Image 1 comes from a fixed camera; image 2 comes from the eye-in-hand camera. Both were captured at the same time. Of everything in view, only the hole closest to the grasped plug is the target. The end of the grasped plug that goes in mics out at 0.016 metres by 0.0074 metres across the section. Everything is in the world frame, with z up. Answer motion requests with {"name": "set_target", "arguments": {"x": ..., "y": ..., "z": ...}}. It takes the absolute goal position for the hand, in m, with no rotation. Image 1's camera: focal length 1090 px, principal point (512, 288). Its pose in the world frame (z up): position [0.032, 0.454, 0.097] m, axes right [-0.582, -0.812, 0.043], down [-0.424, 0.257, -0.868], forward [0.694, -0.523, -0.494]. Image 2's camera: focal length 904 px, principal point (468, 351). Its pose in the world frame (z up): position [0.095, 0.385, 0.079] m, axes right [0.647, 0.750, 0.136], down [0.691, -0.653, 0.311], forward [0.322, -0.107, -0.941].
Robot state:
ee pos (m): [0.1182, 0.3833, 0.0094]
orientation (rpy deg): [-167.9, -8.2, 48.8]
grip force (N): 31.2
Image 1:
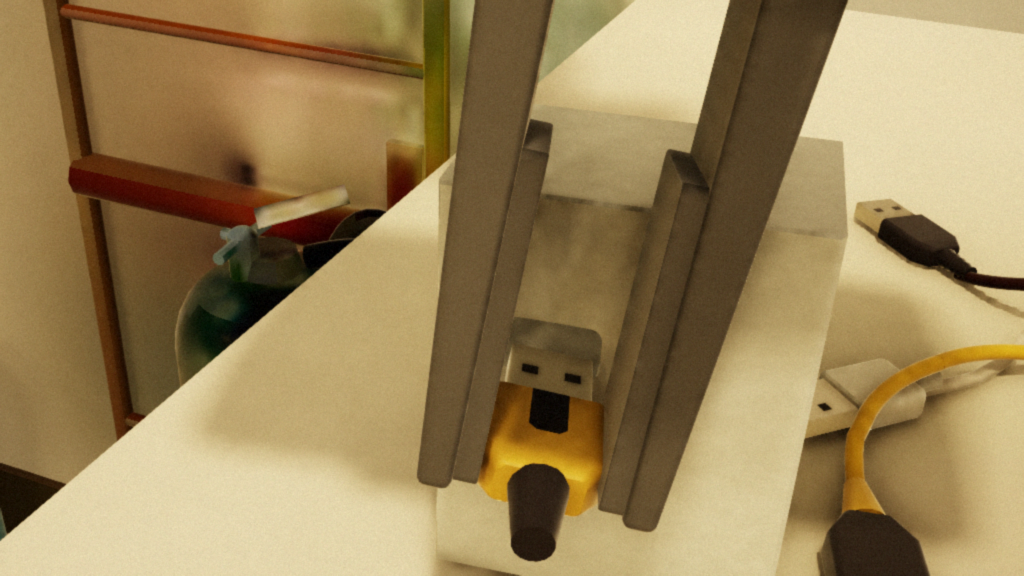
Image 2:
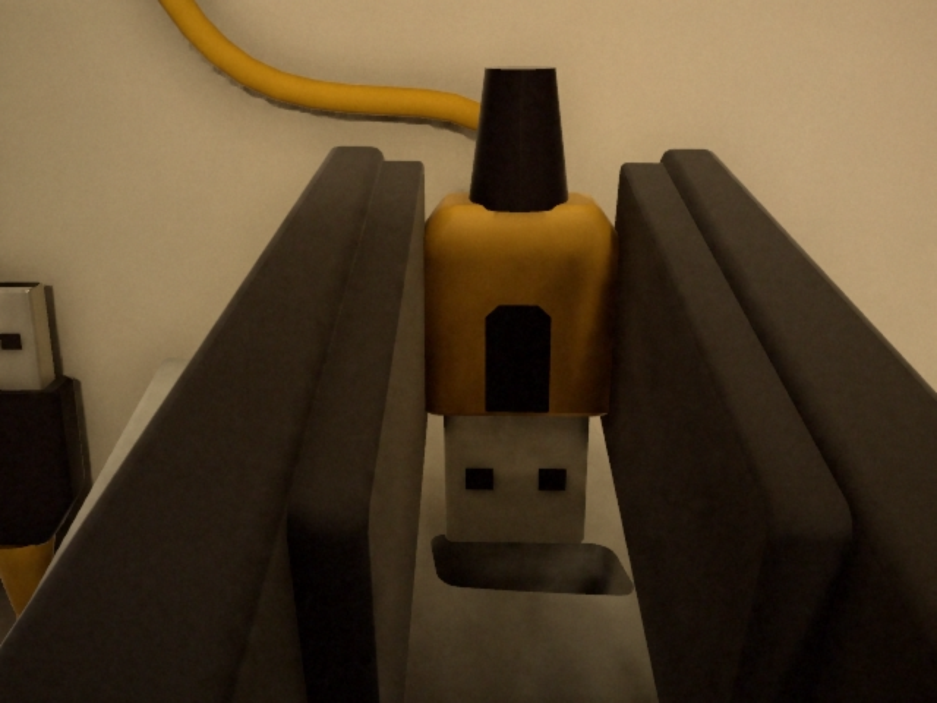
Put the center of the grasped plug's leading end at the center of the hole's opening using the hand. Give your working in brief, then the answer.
Now at [0.1182, 0.3833, 0.0094]
Move by [0.0033, -0.0010, 0.0007]
x: 0.1182 + 0.0033 = 0.1215
y: 0.3833 - 0.0010 = 0.3823
z: 0.0094 + 0.0007 = 0.0101
=> {"name": "set_target", "arguments": {"x": 0.1215, "y": 0.3823, "z": 0.0101}}
